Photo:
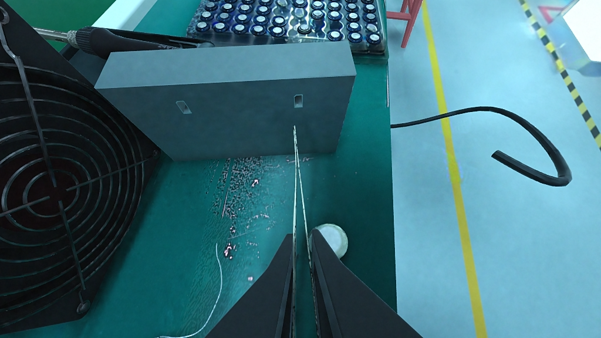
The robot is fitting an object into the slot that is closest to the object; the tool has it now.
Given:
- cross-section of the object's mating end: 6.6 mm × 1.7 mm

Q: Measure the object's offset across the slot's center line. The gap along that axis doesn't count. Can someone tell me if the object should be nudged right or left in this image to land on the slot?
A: It should be nudged right.

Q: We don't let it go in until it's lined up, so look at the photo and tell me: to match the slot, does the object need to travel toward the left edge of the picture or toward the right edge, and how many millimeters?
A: Toward the right edge, 3 mm

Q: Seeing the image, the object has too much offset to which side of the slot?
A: The left

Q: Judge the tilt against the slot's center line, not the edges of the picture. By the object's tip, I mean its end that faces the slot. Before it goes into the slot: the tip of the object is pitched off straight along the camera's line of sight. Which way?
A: Toward the lens
